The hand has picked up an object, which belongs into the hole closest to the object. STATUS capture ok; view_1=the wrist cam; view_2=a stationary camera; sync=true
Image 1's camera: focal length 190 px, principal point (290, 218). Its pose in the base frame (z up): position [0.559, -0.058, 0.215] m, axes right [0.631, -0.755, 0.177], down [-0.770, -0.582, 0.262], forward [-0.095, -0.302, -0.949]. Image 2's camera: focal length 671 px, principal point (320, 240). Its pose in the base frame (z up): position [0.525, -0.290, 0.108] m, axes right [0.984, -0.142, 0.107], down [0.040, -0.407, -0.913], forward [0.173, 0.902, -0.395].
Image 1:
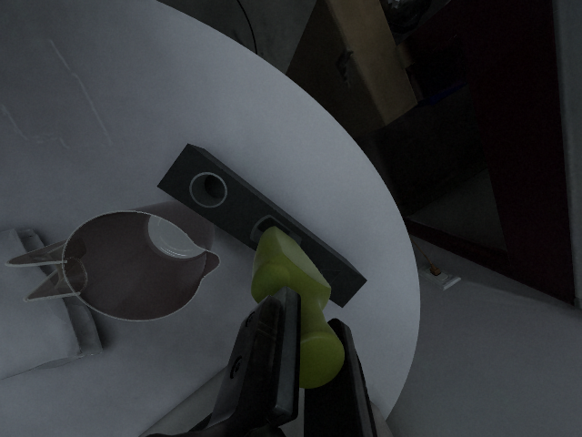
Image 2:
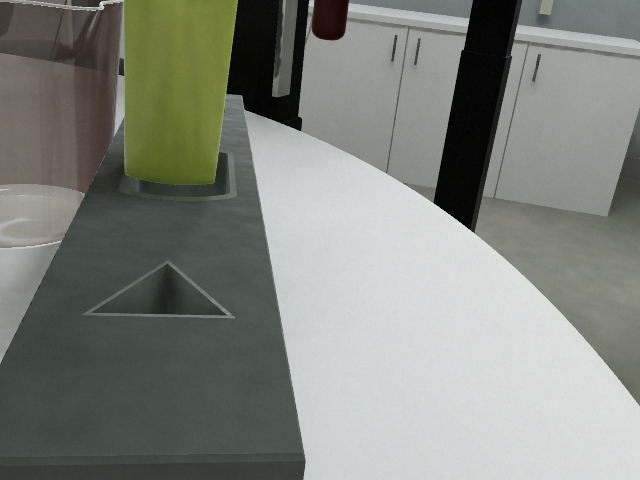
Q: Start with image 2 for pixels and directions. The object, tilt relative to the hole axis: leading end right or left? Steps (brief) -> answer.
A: Leading end at (172, 167)
30 mm back along its center line: (180, 52)
If it were straight, that would be at (175, 52)
The difference has a component of 5.1 px right
At about 4.1 px/mm, that's 5.1 / 4.1 = 1.2 mm
Its back end leans asin(1.2 / 30) = 2° that way, so its leading end points left
Final answer: Left
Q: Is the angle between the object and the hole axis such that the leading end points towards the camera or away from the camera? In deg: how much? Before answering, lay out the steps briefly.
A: Leading end at (172, 167)
30 mm back along its center line: (180, 52)
If it were straight, that would be at (175, 52)
The difference has a component of 0.8 px away from the camera
At about 0.64 px/mm, that's 0.8 / 0.64 = 1.2 mm
Its back end leans asin(1.2 / 30) = 2° that way, so its leading end points towards the camera
Final answer: 2° towards
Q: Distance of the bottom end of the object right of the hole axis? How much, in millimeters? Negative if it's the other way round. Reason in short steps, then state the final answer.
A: Leading end at (172, 167), hole at (181, 169)
Gap along the axis ≈ 1.2 mm
Pushed straight in, it lands at (172, 172)
Its miss has a component of 8.5 px left
Scale that way ≈ 3.79 px/mm
Offset = 8.5 / 3.79 = 2.2 mm
Final answer: -2.2
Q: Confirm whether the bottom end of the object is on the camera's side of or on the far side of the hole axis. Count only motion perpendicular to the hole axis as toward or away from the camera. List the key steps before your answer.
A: Image 2: leading end at (172, 167), hole at (181, 169)
Image 1: leading end at (277, 242), hole at (276, 238)
Let g be the gap along the axis, d the offset away from image 2's camera, and s the offset to the right in image 2
s ≈ -2.3 mm
In image 2 it looks 0.3 mm out along the axis: 0.95 g + 0.31 d = 0.3
In image 1 it looks 3.8 mm out along the axis: 0.38 g - 0.72 d - 0.58 s = 3.8
Solving: g = 1.2 mm, d = -2.8 mm
Final answer: Camera's side
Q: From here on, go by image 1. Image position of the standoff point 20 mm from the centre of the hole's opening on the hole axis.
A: (279, 247)
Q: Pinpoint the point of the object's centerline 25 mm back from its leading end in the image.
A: (280, 252)
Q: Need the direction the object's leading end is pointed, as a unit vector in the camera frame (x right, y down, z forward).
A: [-0.17, -0.20, 0.96]
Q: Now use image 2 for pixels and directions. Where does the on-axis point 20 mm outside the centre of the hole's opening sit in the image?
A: (183, 96)
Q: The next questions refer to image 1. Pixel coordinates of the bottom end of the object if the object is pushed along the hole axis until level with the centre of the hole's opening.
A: (277, 242)
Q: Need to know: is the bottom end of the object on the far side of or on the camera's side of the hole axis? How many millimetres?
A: 3.7 mm to the far side
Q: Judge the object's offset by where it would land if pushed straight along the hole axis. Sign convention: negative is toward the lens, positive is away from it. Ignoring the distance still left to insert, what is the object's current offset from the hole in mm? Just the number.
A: 3.7
